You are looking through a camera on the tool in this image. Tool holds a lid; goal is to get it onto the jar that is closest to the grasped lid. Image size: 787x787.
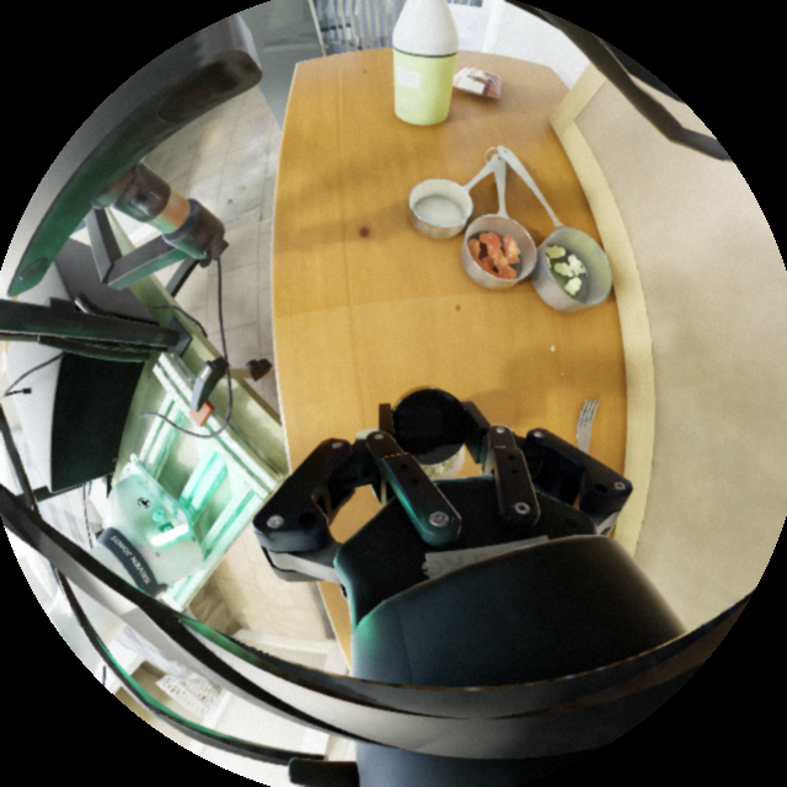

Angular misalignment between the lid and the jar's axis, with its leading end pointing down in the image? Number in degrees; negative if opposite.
-8
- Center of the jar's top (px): (432, 452)
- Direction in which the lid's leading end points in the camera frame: [-0.03, -0.18, 0.98]
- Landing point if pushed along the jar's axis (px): (424, 418)
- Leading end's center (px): (426, 422)
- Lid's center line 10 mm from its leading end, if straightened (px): (428, 425)

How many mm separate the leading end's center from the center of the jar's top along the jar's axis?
Hard to tell at this size: probably 14 to 35 mm. A closer look would settle it.
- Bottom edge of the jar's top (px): (432, 478)

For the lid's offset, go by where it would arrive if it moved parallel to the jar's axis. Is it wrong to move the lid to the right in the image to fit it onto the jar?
No

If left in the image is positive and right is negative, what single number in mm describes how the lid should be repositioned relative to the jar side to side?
-6.2 mm
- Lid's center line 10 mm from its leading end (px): (429, 427)
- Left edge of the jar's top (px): (405, 452)

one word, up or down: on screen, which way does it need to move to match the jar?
down

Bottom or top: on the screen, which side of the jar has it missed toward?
top
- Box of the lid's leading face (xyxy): [389, 385, 463, 457]
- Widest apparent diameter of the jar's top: 54 px
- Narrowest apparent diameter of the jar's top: 51 px
